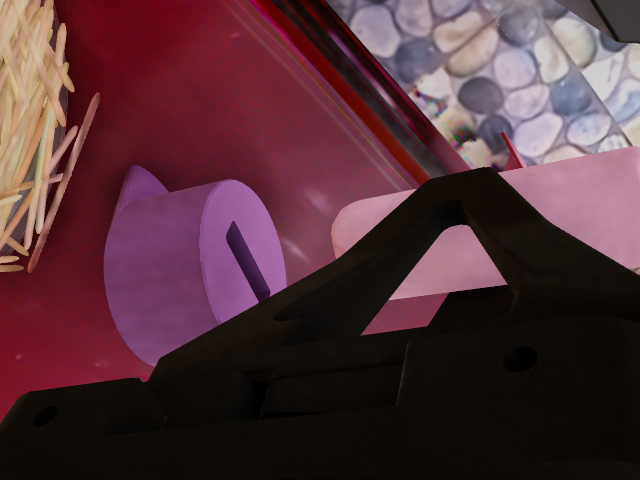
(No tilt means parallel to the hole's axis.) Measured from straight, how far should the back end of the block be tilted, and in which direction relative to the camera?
5°, away from the camera

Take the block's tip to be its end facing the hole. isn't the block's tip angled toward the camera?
no

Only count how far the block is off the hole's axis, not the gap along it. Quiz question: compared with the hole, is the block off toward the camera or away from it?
Toward it

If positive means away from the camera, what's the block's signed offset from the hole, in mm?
-7.7 mm

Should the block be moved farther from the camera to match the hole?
Yes

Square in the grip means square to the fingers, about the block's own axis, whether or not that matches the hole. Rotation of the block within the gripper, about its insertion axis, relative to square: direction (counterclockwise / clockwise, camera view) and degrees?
clockwise, 7°

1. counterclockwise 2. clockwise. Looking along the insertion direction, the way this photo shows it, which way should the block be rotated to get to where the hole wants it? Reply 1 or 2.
1

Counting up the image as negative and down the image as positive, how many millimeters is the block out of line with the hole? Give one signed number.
+1.7 mm

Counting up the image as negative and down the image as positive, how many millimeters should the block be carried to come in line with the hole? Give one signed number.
-1.7 mm
